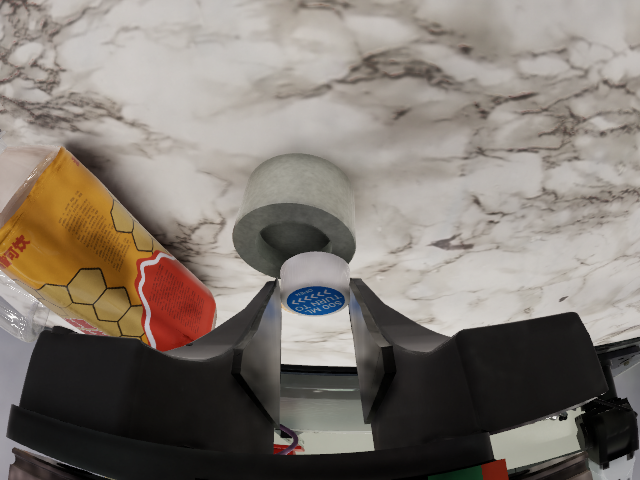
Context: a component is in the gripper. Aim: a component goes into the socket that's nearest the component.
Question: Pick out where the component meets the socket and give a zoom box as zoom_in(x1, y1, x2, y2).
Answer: zoom_in(200, 130, 420, 350)
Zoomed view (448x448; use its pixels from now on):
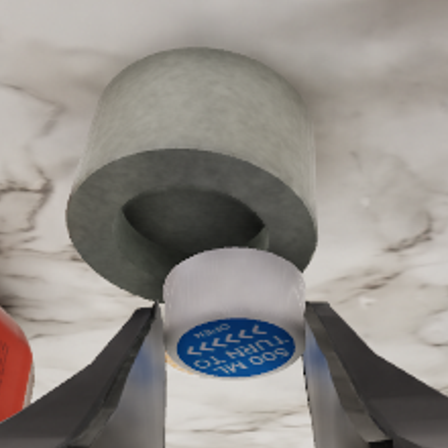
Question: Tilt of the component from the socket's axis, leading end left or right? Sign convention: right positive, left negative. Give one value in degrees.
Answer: -4
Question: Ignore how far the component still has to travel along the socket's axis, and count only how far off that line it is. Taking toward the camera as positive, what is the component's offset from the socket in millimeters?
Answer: -13.6 mm
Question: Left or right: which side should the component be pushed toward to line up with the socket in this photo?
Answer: left
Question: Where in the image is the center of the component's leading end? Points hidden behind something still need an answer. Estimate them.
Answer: (234, 291)
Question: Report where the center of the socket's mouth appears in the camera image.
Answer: (190, 239)
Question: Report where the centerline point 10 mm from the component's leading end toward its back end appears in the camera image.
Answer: (235, 329)
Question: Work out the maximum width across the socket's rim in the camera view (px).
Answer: 157 px
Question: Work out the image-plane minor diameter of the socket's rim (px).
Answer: 98 px
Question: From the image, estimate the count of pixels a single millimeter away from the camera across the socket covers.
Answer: 3.1
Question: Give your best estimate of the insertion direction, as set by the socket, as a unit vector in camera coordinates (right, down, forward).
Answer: [0.04, -0.76, 0.65]
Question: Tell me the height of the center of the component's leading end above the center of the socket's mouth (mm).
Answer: 2.2 mm
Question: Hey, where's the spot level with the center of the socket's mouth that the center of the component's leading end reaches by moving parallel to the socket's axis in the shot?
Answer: (235, 282)
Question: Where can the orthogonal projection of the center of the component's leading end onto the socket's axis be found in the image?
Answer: (189, 248)
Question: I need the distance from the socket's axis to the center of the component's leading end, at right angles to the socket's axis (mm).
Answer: 17.1 mm
